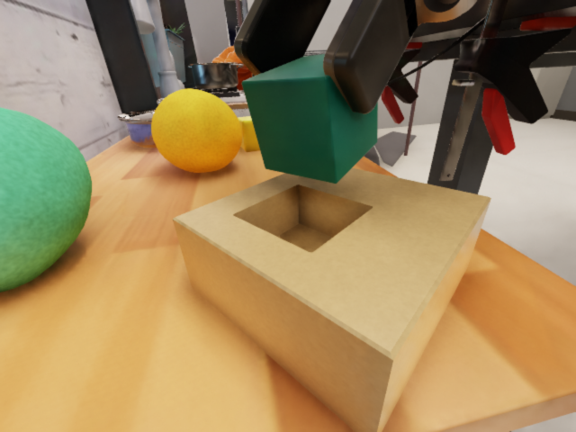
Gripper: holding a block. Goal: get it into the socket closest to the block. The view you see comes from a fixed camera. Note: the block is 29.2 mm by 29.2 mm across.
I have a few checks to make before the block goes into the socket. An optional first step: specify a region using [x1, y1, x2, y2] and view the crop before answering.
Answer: [160, 50, 440, 330]
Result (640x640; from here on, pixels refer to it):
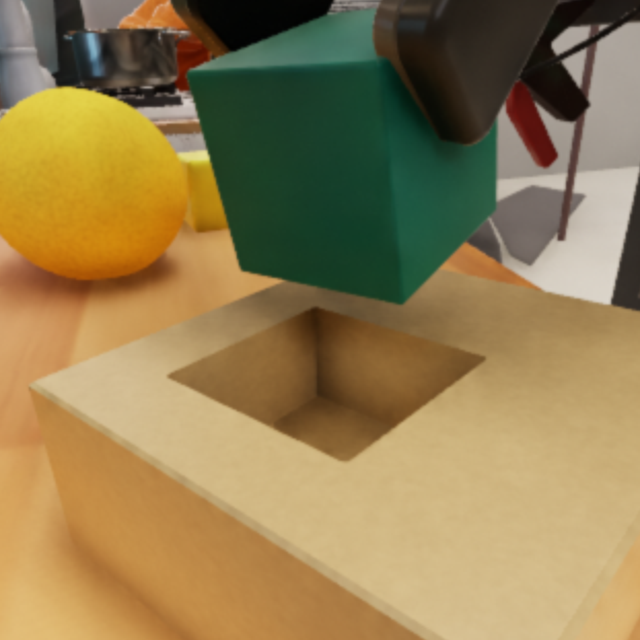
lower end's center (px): (368, 241)
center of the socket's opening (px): (327, 366)
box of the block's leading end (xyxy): [238, 195, 498, 307]
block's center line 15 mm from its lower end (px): (355, 145)
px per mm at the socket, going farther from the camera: 3.3
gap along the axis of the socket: 1.2 cm
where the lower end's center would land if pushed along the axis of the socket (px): (366, 312)
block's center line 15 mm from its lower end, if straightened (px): (369, 139)

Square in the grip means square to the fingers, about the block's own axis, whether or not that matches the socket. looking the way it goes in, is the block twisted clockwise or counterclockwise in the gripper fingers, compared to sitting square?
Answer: counterclockwise

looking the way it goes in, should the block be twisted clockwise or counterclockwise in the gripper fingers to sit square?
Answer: clockwise

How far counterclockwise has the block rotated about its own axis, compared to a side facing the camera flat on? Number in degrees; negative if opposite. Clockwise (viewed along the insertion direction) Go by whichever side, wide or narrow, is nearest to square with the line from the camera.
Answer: -36

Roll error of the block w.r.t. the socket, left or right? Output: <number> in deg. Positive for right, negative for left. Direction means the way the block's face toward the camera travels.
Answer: +4

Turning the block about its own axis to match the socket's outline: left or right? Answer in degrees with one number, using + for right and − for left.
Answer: -4

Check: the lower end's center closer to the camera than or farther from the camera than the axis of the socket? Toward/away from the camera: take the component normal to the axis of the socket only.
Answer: farther

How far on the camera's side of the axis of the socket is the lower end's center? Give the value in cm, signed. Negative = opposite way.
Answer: -1.9

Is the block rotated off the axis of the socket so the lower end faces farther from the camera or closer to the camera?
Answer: farther

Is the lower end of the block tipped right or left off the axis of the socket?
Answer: right

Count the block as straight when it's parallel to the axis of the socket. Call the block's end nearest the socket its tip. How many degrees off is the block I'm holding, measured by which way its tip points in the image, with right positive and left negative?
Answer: 8°
